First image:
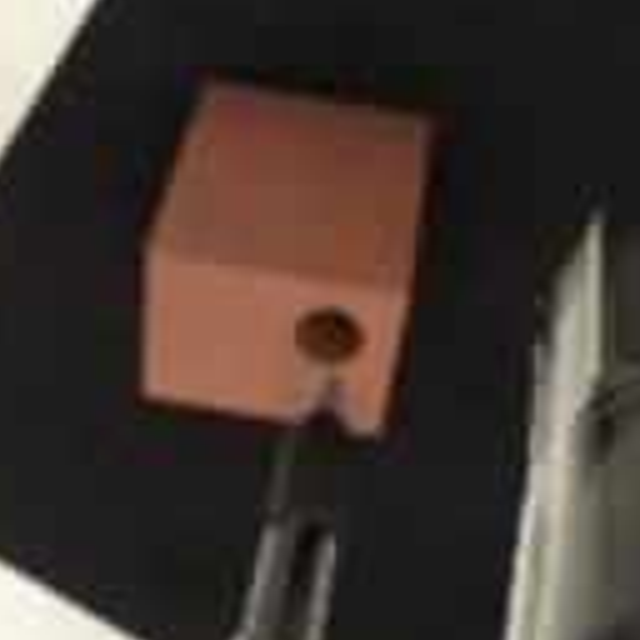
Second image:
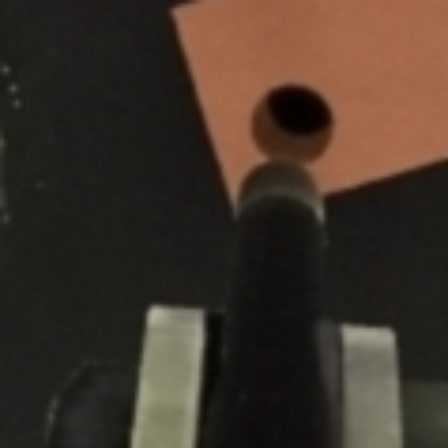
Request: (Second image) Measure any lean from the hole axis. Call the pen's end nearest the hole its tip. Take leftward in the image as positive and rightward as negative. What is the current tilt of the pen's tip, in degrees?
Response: 2°
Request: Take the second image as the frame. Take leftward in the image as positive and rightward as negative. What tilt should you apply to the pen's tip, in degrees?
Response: -2°
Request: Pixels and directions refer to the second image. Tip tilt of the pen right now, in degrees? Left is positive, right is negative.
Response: +2°
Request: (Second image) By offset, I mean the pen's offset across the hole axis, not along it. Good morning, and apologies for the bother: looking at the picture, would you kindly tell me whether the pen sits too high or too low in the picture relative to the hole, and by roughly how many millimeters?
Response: Too low, by 4 mm
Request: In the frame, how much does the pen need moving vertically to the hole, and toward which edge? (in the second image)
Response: 4 mm, toward the top edge
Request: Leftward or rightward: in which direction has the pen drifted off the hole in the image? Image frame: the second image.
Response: Leftward
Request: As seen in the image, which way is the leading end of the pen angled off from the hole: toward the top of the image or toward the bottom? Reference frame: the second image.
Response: top
